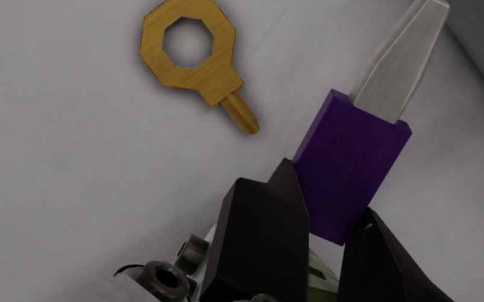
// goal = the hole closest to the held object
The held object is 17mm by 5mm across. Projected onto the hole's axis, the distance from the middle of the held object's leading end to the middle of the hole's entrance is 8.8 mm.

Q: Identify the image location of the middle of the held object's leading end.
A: (304, 225)
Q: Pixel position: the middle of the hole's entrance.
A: (286, 259)
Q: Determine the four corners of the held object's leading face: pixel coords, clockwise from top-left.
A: (266, 204), (339, 234), (342, 247), (267, 216)
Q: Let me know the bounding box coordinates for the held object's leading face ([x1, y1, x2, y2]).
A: [266, 204, 342, 247]
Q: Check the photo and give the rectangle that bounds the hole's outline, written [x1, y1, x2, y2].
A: [247, 238, 327, 280]
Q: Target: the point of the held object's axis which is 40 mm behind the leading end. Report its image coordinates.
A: (404, 55)
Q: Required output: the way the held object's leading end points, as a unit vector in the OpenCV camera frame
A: [-0.43, 0.83, 0.34]
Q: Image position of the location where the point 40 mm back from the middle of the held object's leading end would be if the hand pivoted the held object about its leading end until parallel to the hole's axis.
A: (392, 47)
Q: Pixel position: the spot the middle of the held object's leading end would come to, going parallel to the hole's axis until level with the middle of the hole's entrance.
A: (285, 263)
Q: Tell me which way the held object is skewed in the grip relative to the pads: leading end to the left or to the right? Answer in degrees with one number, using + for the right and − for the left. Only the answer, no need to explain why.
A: 6
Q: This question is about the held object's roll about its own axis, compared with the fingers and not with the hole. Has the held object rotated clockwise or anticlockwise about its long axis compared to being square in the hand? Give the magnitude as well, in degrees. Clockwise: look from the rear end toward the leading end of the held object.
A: Anticlockwise, 6 degrees
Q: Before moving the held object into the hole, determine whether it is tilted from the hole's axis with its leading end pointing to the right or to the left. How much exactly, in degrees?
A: Left, 4 degrees
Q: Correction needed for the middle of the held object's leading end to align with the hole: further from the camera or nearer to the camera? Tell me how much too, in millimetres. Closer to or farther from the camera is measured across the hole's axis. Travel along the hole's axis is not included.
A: Further, 4.1 mm
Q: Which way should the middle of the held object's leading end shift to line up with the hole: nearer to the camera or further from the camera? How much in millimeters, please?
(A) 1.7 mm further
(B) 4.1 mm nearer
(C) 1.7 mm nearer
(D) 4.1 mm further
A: D
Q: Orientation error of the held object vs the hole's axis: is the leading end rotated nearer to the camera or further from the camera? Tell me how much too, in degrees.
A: Further, 15 degrees
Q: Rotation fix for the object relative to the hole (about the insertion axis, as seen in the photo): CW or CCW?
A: CW
